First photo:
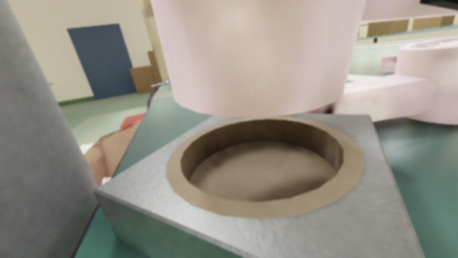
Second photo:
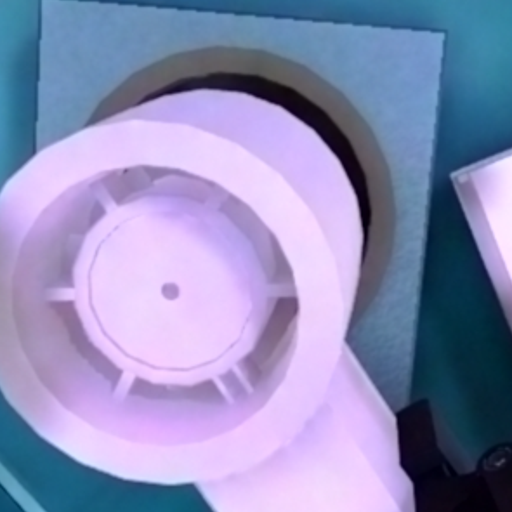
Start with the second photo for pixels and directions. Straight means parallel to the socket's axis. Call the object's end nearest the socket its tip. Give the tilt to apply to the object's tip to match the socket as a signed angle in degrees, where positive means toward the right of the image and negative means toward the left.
-4°
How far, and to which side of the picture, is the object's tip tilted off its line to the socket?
4° to the right
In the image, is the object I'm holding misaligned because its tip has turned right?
Yes
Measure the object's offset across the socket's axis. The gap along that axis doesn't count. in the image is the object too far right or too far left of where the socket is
too far right
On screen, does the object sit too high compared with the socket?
No
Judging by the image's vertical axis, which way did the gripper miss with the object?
Down
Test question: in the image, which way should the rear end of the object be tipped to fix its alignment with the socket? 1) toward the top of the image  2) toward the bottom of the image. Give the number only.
1
